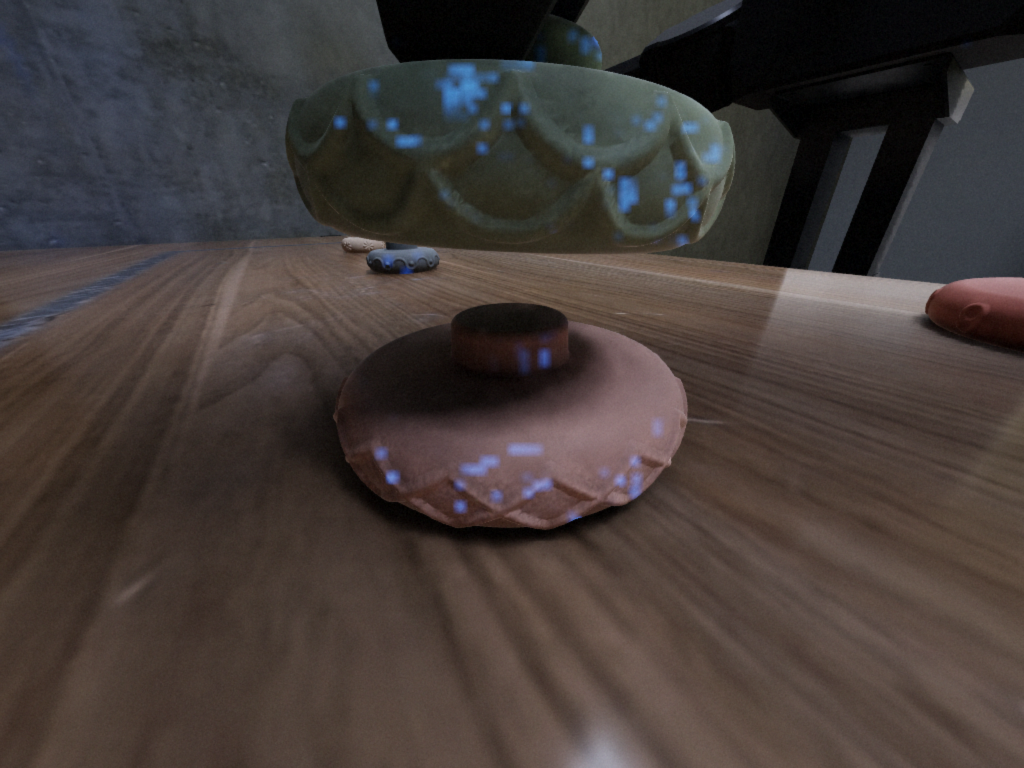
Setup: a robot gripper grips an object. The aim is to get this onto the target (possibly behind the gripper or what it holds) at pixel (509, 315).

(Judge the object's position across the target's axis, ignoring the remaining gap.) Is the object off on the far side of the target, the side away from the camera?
No
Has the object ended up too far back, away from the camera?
No
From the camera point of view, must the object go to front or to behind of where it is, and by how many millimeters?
To behind, 4.0 mm
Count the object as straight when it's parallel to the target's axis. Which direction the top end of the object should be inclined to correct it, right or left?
It should be inclined to the left.
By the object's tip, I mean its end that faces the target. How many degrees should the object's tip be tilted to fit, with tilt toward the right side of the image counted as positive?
3°
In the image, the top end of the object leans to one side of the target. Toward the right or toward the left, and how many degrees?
Toward the right, 3°
